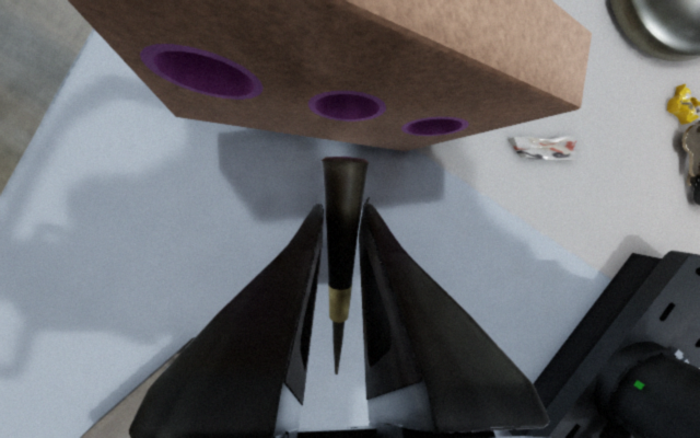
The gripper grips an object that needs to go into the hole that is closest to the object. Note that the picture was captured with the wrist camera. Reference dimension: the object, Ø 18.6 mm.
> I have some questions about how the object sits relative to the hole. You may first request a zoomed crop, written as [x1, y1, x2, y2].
[200, 30, 520, 350]
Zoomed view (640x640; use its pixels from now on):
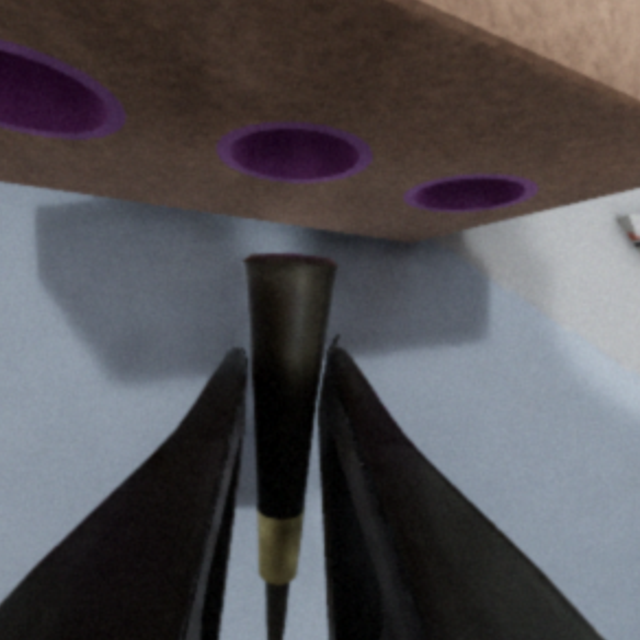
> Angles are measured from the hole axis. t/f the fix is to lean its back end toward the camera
true
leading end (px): [291, 252]
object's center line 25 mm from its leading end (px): [286, 379]
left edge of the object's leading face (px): [246, 250]
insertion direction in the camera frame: [0.04, -0.99, -0.11]
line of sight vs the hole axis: 70°
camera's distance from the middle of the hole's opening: 9.3 cm
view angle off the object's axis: 89°
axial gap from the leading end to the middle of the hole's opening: 0.018 m
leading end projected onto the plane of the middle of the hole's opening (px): [294, 156]
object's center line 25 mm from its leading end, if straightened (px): [287, 382]
